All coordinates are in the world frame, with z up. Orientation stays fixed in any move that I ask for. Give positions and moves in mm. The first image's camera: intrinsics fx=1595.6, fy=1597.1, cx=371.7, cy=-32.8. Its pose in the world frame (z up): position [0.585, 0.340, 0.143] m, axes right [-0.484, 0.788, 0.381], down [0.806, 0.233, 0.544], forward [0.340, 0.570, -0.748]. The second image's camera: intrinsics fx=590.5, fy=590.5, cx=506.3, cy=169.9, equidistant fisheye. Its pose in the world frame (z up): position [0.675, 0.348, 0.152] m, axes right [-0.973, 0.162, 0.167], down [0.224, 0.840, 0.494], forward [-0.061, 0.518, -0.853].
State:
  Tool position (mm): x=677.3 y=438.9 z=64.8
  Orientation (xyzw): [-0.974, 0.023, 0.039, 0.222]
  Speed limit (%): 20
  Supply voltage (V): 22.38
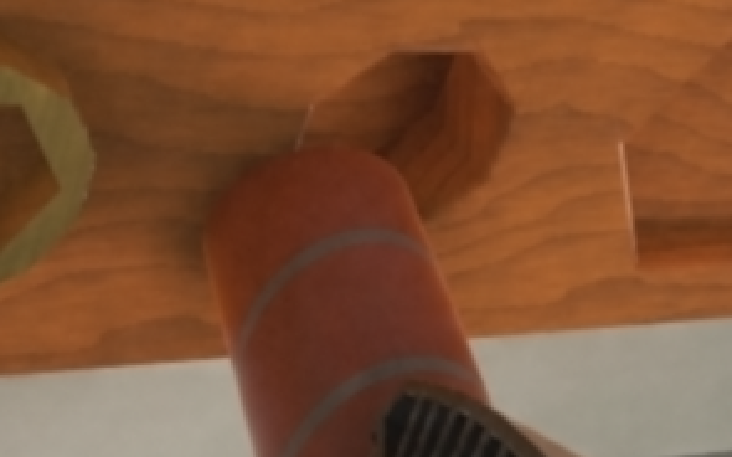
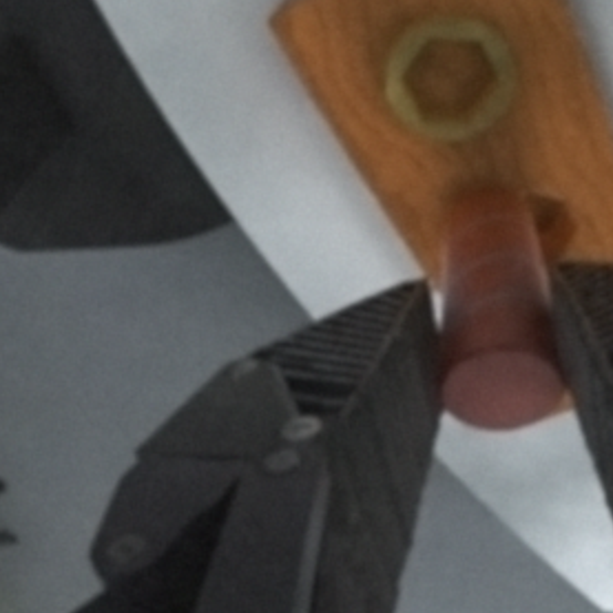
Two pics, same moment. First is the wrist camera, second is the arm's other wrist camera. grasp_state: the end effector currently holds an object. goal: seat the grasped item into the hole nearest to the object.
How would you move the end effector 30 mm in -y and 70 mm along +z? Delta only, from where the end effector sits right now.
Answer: x=0.0 y=-30.0 z=70.0
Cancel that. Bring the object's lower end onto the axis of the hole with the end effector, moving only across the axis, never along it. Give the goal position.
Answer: x=666.5 y=447.2 z=64.8
